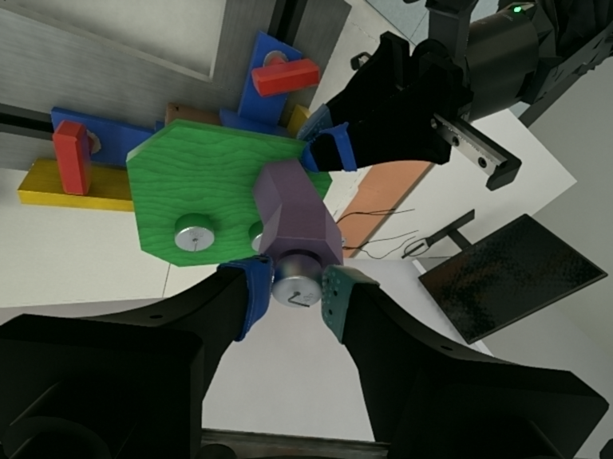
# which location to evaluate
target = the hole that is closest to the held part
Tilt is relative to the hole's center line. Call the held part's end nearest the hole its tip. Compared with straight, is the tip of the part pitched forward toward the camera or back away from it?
The tip is pitched back away from the camera.

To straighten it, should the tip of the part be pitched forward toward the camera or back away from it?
The tip should be pitched forward toward the camera.
